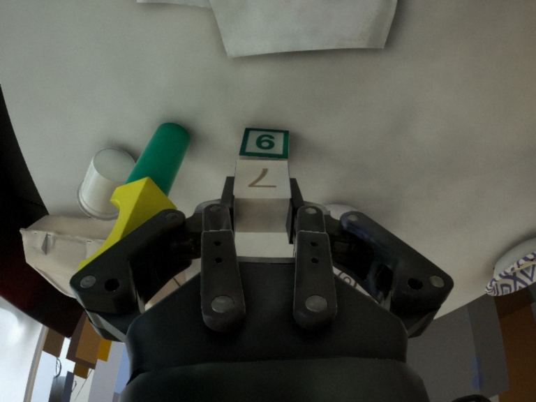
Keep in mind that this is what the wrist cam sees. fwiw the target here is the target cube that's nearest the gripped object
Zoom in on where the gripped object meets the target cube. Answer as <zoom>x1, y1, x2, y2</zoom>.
<zoom>190, 140, 320, 270</zoom>
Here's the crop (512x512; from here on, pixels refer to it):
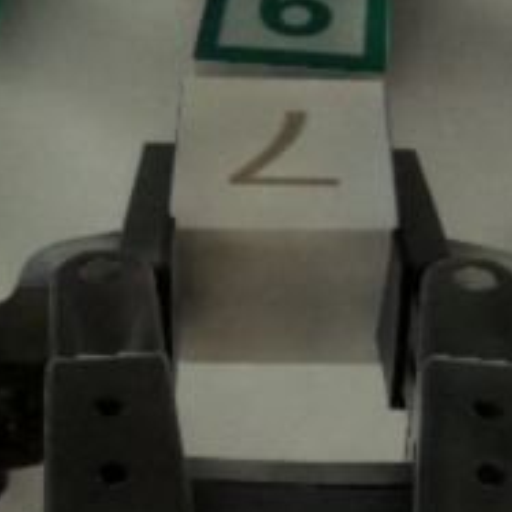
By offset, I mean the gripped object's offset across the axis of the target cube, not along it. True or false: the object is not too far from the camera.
True
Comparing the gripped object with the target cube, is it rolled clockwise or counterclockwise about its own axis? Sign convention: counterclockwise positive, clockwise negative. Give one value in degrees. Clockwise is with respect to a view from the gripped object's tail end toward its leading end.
0
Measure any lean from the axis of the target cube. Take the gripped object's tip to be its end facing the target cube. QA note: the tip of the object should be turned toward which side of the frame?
Right
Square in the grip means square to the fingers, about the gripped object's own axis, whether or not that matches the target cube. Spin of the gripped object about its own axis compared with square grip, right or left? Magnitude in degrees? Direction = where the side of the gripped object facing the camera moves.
1 degree left
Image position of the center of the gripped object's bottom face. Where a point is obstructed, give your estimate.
x=281, y=151
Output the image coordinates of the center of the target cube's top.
x=286, y=136
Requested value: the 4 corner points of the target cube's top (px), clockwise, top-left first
x=189, y=58, x=387, y=72, x=372, y=207, x=197, y=193
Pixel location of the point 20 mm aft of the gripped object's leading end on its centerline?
x=281, y=247
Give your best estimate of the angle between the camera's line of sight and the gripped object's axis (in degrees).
43
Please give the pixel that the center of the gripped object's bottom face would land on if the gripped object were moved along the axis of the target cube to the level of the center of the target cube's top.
x=285, y=126
